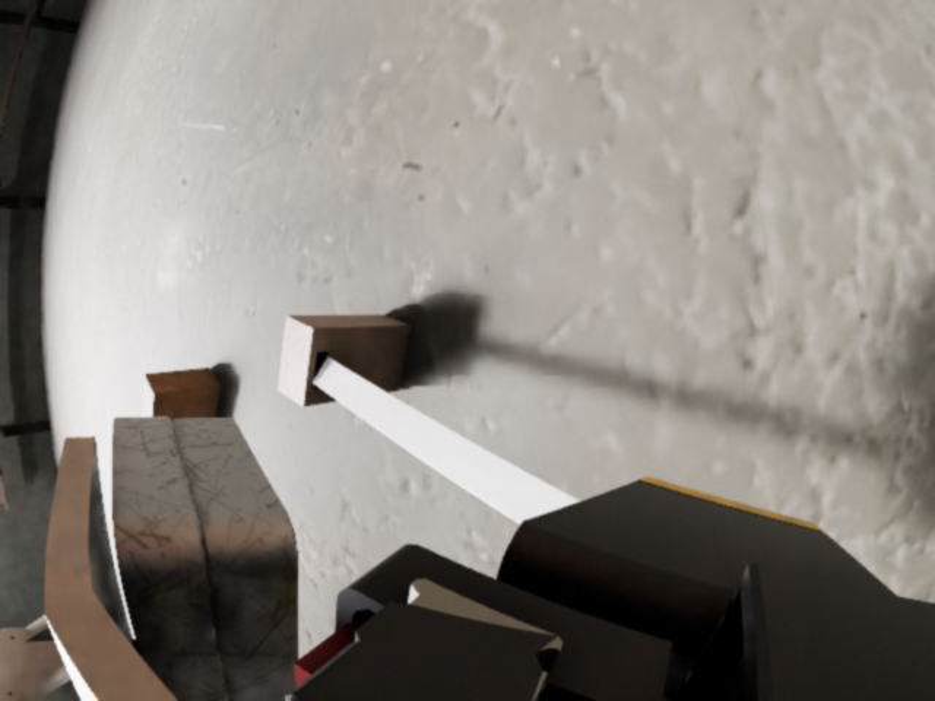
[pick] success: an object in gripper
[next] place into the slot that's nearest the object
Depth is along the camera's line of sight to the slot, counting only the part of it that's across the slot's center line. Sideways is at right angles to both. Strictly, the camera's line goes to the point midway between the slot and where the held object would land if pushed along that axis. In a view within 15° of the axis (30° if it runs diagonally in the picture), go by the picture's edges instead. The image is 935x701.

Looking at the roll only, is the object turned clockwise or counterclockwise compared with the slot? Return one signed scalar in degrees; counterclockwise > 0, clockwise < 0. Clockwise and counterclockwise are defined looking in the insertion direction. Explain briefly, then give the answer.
Across its leading end, its midline runs from x=313, y=383 to x=329, y=357
Matched to the slot, that would run from x=320, y=384 to x=323, y=355
So it's rolled about 28° clockwise
Final answer: -28
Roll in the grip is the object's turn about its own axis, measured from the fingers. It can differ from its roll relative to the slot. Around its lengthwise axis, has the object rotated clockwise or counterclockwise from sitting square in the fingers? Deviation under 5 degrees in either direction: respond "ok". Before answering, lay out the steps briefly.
Across its leading end, its midline runs from x=313, y=383 to x=329, y=357
Square in the fingers, that would run from x=319, y=384 to x=323, y=355
So it's rolled about 28° clockwise
Final answer: clockwise
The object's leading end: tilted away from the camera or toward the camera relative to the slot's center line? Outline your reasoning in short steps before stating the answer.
If it were straight, the object would be seen about 42° from end-on
It's seen about 33° from end-on
Its rear end leans 42 - 33 = 9° toward the camera, so its leading end points away from the camera
Final answer: away
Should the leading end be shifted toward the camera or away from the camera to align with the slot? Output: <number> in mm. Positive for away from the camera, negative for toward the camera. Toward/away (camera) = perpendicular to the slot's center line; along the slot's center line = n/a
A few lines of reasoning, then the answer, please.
Leading end at x=321, y=370, slot at x=320, y=371
Gap along the axis ≈ 0.9 mm
Pushed straight in, it lands at x=320, y=369
Its miss has a component of 0.6 px toward the camera
Scale that way ≈ 1.58 px/mm
Offset = 0.6 / 1.58 = 0.4 mm
Final answer: 0.4
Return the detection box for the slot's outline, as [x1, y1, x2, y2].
[312, 351, 328, 391]
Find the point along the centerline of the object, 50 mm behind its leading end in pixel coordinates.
x=380, y=409
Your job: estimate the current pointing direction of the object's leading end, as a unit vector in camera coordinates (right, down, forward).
[-0.68, -0.27, 0.68]
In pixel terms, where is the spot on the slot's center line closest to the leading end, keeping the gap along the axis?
x=321, y=371
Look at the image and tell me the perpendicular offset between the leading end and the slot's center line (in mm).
0.7 mm
